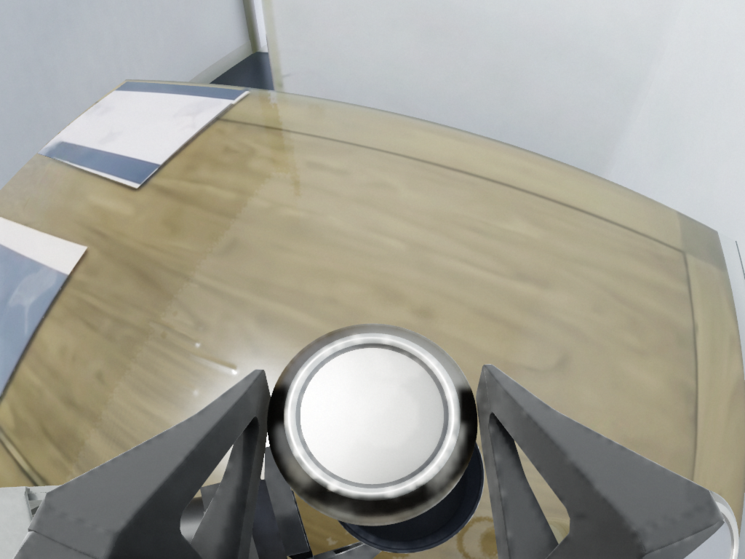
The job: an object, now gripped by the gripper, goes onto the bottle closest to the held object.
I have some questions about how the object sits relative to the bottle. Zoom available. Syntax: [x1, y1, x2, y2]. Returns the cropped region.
[160, 169, 550, 559]
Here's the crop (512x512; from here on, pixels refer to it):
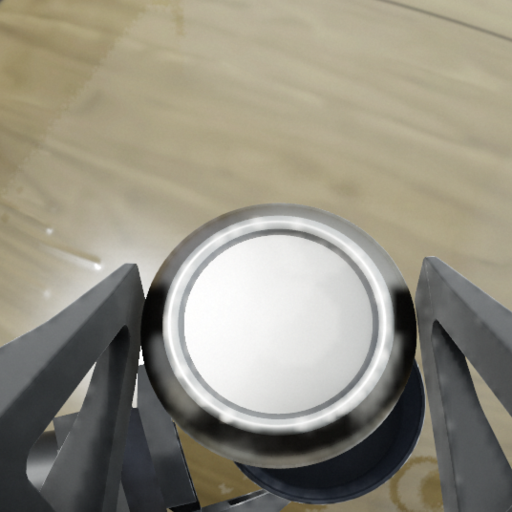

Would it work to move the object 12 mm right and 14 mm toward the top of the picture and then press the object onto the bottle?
Not yet. That move goes the wrong way. Move the object 12 mm right and 14 mm toward the bottom of the picture. Then push it straight on.

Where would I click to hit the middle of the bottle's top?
(322, 401)

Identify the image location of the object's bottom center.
(278, 333)

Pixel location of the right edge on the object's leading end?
(412, 328)

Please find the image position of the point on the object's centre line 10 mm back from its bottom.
(278, 322)

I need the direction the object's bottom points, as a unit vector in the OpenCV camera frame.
[0.01, 0.57, 0.82]

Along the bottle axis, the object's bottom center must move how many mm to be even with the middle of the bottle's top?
Can't tell exactly when looking along the axis: roughly 21 to 37 mm. A look from the side would settle it.

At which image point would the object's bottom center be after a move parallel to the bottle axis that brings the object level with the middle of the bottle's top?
(278, 354)
